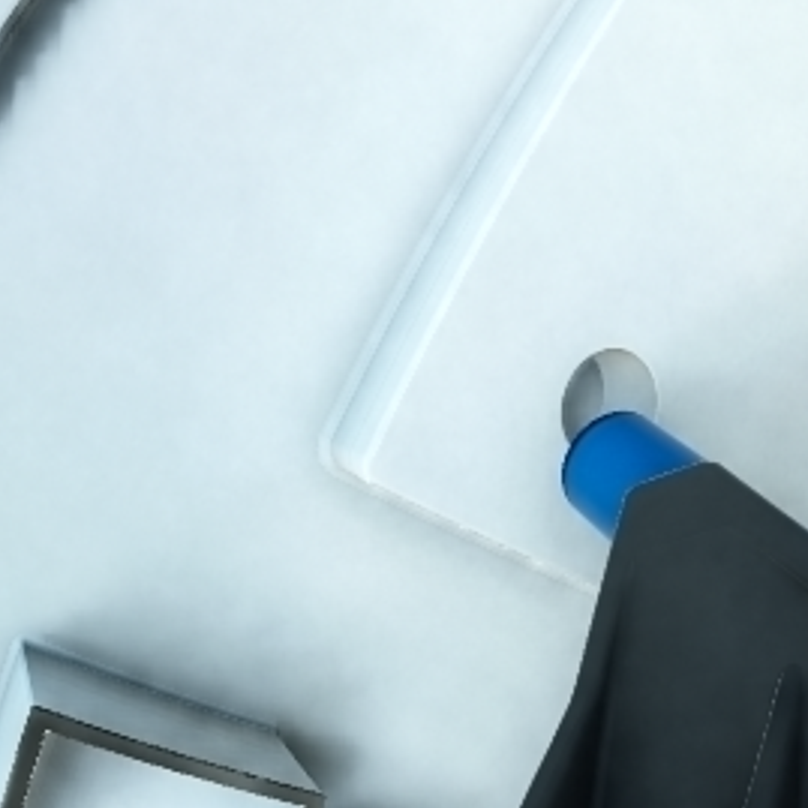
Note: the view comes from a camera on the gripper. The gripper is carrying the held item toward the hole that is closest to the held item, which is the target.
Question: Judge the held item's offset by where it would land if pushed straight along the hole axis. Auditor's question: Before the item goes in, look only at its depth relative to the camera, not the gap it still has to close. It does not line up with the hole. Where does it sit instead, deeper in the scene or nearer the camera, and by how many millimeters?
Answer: Nearer the camera, 3 mm

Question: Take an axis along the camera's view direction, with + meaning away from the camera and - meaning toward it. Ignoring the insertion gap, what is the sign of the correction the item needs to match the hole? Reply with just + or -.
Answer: +

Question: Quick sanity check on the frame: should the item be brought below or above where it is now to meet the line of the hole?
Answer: Above

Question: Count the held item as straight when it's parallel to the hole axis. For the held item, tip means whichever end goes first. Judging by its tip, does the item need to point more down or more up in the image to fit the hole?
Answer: down
